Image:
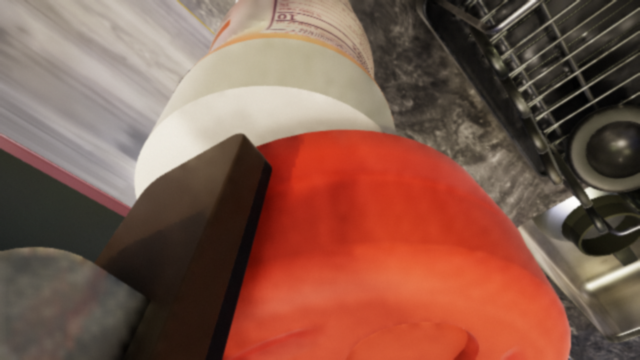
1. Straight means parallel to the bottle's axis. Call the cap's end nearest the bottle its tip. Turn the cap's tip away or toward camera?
toward
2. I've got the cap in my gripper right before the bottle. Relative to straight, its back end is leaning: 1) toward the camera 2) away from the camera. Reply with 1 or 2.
1
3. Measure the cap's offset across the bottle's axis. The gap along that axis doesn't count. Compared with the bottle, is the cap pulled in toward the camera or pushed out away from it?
Pushed out
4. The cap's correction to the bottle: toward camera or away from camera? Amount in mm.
Toward camera, 6.8 mm.
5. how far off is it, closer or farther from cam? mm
farther, 6.8 mm
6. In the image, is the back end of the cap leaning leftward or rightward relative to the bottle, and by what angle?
Rightward, 4°
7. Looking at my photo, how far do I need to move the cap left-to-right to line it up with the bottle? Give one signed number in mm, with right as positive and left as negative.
-14.3 mm
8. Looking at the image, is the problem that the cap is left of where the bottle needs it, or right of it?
It's right of it.
